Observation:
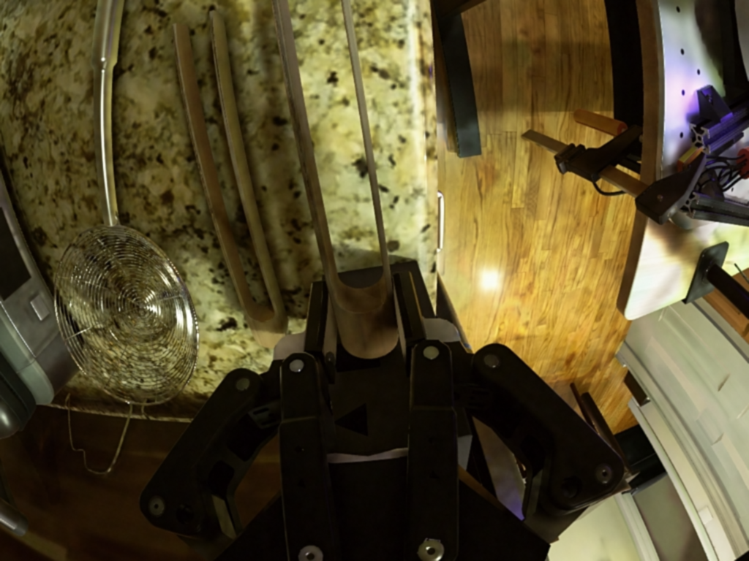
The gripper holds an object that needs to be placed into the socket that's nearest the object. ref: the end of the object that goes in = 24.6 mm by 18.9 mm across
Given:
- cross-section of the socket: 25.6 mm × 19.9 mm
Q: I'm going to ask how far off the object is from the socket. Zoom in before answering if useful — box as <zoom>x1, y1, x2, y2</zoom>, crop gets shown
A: <zoom>220, 110, 510, 400</zoom>
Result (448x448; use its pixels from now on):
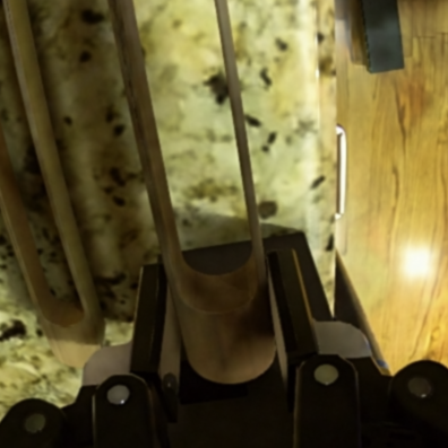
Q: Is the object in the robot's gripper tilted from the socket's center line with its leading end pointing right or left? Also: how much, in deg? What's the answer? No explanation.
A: left, 0.8°
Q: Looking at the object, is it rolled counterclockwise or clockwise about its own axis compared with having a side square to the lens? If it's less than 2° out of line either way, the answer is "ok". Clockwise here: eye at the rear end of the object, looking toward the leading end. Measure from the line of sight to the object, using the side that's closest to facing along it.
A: clockwise
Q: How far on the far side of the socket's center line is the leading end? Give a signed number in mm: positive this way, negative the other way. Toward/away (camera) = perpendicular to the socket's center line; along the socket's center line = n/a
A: -3.9
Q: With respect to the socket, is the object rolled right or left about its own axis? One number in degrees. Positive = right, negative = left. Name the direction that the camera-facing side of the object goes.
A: -0.5
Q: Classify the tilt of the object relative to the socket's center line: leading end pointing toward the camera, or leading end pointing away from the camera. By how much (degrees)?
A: toward, 1.4°
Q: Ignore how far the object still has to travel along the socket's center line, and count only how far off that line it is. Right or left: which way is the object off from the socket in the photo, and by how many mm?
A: Right, 10.2 mm
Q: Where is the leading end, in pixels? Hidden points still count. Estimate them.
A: (235, 362)
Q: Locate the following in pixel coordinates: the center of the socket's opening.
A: (205, 378)
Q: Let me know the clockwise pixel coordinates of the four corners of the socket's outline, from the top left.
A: (167, 362), (243, 351), (248, 396), (165, 407)
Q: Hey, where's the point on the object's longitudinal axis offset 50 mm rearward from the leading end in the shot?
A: (208, 216)
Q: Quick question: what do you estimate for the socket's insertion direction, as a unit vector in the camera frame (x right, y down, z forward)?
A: [0.14, 0.82, 0.55]
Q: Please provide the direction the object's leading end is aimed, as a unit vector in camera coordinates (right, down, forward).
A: [0.13, 0.84, 0.53]
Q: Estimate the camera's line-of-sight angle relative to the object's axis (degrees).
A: 47.2°
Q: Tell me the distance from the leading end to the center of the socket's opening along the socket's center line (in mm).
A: 7.7 mm
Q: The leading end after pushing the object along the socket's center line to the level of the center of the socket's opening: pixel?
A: (239, 379)
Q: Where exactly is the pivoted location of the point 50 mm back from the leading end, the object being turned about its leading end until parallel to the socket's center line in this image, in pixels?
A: (206, 219)
